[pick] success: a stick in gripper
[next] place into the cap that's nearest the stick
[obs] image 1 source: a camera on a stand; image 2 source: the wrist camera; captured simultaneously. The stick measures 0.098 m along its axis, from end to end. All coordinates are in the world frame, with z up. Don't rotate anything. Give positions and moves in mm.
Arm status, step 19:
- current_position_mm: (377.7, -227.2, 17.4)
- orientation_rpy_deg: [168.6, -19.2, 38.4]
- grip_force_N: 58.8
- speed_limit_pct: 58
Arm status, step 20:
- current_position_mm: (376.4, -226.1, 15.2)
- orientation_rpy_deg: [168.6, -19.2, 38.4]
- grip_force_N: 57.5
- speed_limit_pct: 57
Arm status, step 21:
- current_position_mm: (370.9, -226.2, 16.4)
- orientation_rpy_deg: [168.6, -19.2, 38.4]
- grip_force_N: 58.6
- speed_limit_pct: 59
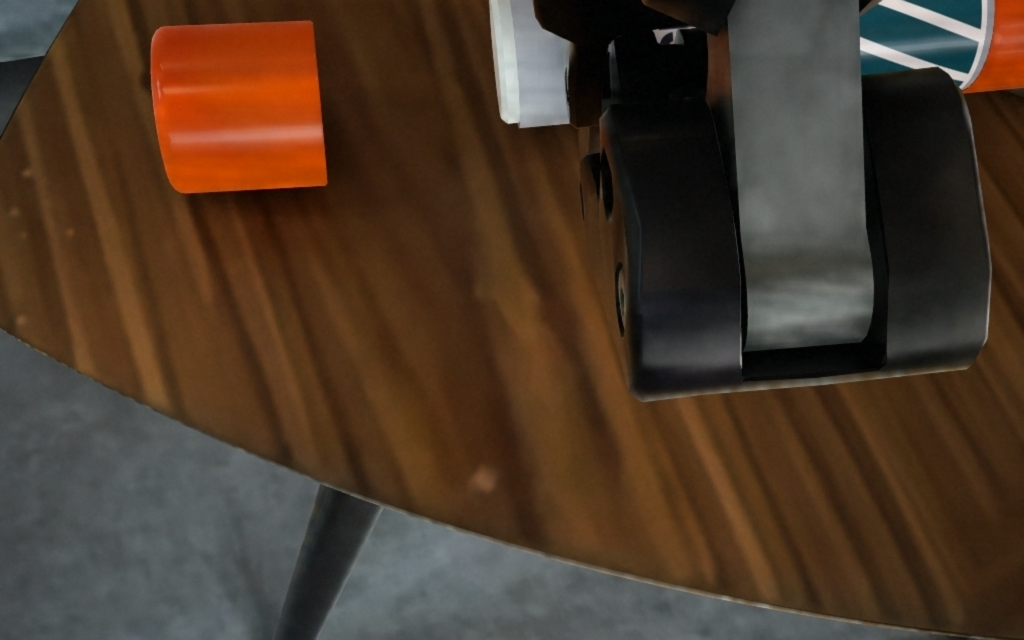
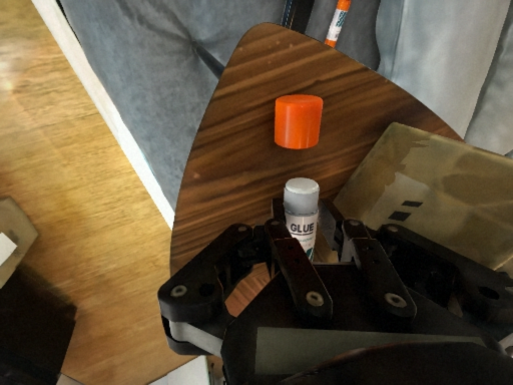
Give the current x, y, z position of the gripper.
(370.9, -226.2, 16.4)

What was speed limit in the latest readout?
59%

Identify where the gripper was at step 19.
(377.7, -227.2, 17.4)
